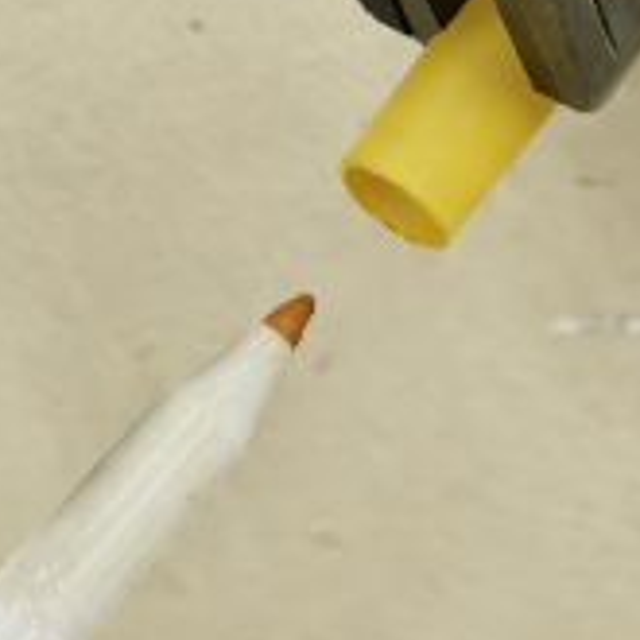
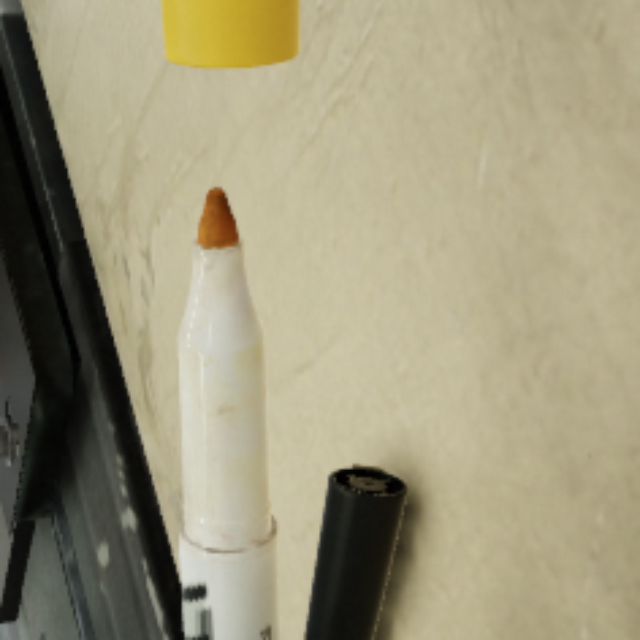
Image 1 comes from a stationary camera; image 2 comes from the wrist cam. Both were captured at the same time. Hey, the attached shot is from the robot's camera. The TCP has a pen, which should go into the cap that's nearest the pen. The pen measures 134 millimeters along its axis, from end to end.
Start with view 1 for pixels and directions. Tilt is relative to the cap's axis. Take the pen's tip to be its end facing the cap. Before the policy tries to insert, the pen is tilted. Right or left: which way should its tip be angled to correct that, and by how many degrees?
Left, 3 degrees
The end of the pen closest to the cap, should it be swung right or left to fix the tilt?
It should be swung left.
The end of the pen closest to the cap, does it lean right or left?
It leans right.
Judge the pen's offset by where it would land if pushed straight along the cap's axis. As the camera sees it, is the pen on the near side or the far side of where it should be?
the near side
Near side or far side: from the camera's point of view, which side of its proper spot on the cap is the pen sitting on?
Near side
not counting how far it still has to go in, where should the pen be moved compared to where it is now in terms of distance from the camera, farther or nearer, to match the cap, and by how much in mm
farther, 1.7 mm
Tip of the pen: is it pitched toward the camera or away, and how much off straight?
Toward, 2°
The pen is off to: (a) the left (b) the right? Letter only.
a
